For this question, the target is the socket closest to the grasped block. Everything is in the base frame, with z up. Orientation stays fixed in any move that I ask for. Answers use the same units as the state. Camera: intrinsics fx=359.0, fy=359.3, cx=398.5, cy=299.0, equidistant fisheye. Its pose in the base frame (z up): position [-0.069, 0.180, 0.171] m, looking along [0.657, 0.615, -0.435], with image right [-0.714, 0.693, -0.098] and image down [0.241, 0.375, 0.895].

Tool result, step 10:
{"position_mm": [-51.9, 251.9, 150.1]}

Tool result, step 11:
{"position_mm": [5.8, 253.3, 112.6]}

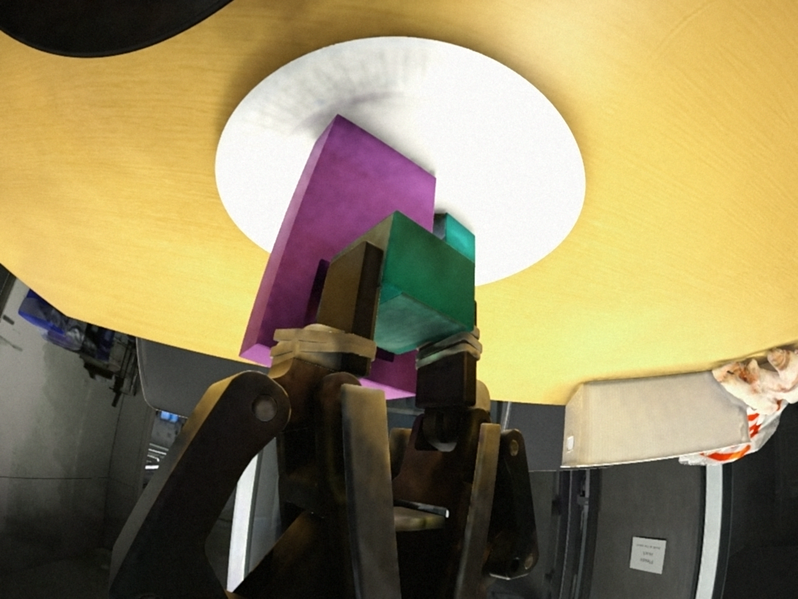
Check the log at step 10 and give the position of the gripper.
[-51.9, 251.9, 150.1]
